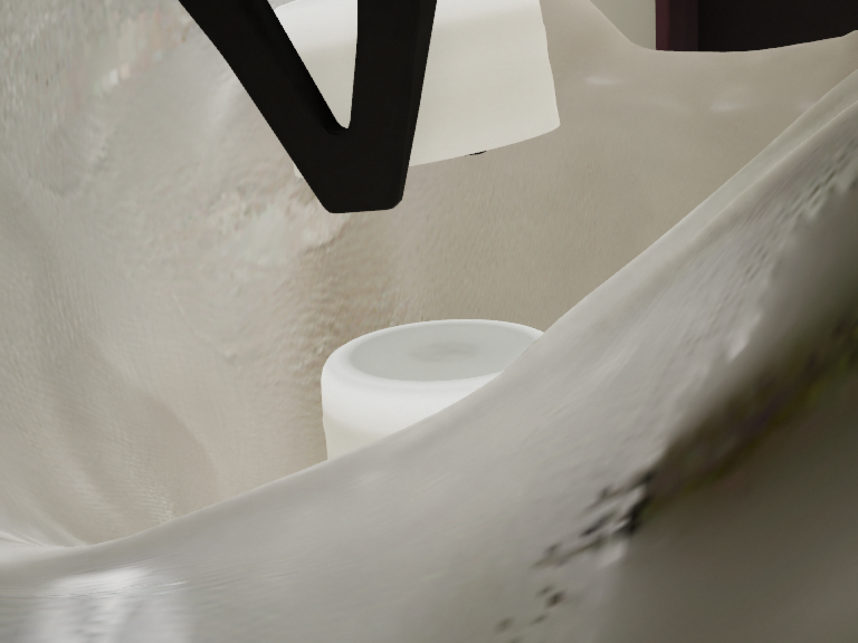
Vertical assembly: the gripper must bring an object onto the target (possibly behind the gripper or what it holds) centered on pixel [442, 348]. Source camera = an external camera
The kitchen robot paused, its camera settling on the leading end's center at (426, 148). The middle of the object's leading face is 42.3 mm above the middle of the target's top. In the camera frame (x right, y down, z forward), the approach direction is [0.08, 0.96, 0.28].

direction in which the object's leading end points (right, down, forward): [0.19, 0.95, 0.25]
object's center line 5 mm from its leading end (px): (422, 123)
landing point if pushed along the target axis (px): (442, 348)
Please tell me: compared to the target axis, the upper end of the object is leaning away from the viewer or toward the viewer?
away
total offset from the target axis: 0.2 mm
